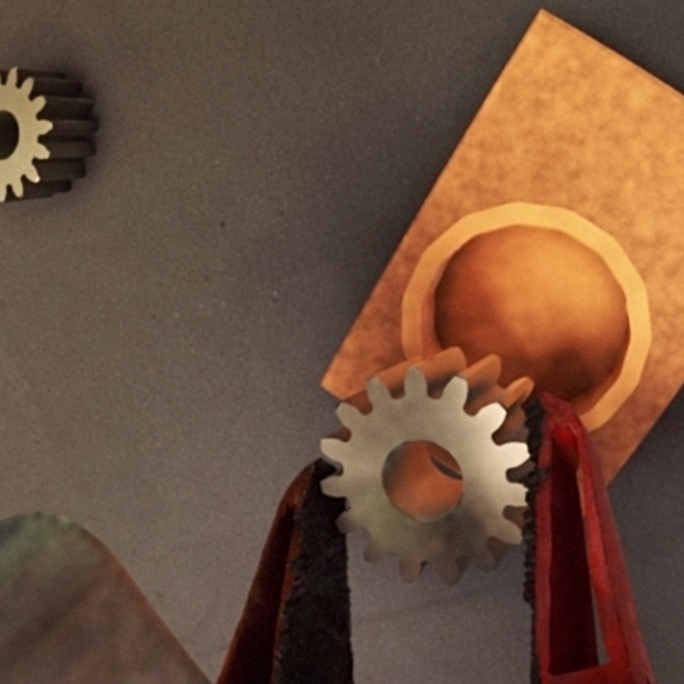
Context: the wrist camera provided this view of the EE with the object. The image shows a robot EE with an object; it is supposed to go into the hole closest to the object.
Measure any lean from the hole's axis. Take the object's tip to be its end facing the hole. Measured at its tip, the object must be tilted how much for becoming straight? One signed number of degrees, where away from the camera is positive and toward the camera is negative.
-3°
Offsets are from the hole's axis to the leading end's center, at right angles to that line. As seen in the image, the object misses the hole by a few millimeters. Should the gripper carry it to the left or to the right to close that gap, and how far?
To the right, 3.7 mm
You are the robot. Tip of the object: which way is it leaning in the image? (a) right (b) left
a
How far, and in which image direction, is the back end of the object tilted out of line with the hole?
9° to the left
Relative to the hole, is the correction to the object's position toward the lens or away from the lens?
Toward the lens
